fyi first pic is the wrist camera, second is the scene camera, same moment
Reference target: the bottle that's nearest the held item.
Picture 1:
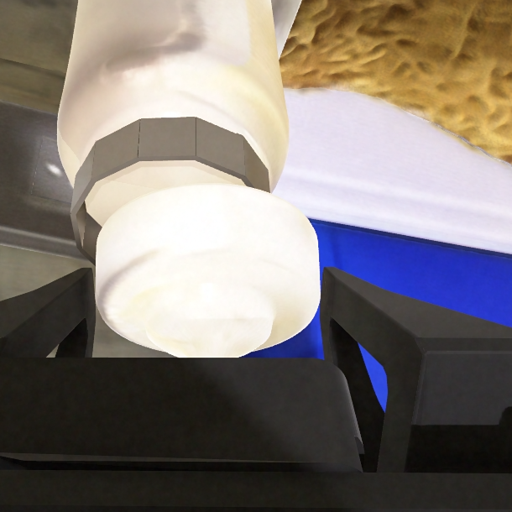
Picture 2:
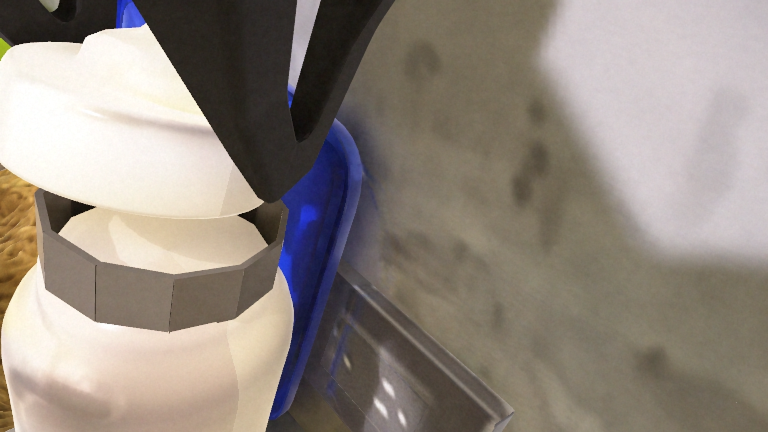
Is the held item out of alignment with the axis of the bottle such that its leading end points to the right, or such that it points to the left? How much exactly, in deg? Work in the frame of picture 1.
0 degrees

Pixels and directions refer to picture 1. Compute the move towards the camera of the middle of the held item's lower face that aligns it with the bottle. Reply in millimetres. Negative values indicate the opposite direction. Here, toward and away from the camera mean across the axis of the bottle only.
0.2

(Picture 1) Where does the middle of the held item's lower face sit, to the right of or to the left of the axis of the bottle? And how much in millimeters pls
Right, 8.8 mm

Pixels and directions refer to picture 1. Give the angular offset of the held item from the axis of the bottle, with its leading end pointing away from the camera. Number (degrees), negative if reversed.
-11
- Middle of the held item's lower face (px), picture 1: (207,248)
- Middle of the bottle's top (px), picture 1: (171,230)
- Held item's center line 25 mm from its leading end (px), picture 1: (208,342)
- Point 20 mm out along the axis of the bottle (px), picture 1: (169,294)
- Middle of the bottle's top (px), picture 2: (173,201)
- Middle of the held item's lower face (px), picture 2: (146,161)
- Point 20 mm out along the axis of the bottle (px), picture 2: (182,116)
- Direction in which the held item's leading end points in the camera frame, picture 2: [-0.36, 0.88, 0.32]
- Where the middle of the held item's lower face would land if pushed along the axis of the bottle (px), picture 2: (145,183)
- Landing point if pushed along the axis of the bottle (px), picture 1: (207,231)
